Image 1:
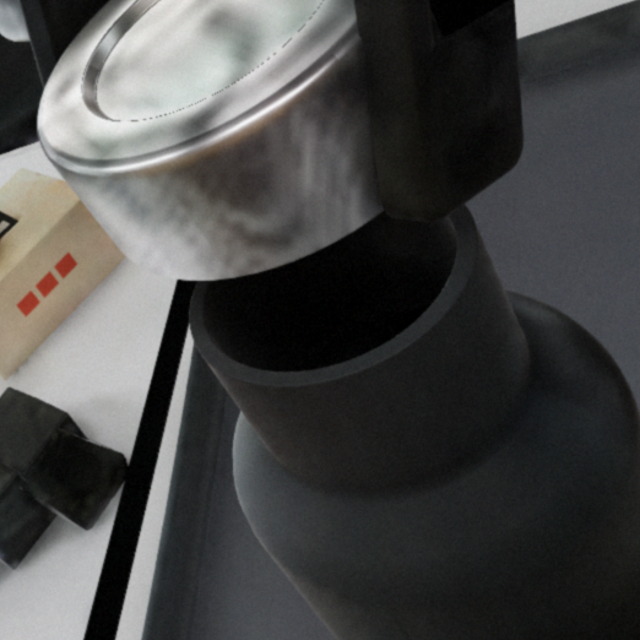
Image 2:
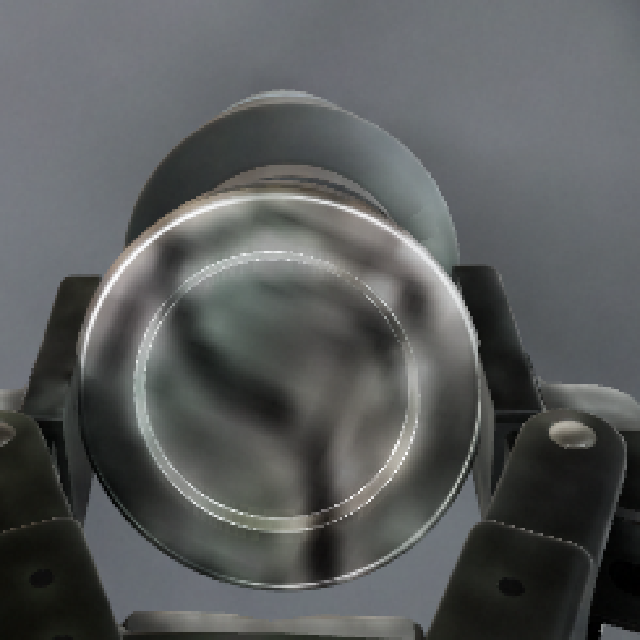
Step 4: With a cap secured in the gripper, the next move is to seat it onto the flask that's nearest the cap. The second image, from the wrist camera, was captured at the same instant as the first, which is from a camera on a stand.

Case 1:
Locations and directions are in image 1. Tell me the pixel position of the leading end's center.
(271, 139)

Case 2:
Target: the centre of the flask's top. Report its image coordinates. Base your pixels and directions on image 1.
(320, 272)

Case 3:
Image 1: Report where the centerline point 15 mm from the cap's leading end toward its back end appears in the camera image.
(227, 66)

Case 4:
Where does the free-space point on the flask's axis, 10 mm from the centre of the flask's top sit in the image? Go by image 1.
(297, 230)

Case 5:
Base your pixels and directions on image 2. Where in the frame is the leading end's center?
(275, 360)

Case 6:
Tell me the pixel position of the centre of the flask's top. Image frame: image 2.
(290, 311)

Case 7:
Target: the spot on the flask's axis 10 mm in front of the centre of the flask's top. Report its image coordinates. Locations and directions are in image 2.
(290, 322)

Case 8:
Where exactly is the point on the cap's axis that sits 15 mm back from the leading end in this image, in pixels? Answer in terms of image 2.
(274, 380)

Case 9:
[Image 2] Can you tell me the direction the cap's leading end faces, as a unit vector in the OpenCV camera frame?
[0.15, -0.04, 0.99]

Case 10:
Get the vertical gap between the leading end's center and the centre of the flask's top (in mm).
28

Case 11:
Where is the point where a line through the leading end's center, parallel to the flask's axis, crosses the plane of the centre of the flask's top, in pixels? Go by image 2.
(276, 323)

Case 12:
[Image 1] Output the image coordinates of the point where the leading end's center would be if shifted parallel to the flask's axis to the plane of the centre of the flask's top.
(339, 264)

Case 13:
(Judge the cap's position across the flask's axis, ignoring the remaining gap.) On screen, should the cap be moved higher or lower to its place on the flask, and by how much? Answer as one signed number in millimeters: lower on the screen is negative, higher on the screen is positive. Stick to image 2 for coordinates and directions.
+2 mm

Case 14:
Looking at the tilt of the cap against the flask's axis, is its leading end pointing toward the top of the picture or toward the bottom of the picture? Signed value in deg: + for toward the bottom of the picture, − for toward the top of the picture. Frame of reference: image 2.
+3

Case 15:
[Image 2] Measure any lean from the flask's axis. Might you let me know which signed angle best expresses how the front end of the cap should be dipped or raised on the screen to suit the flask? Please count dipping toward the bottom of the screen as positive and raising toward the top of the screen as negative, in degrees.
-3°

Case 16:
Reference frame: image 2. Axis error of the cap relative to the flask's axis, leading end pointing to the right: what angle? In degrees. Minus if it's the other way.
0
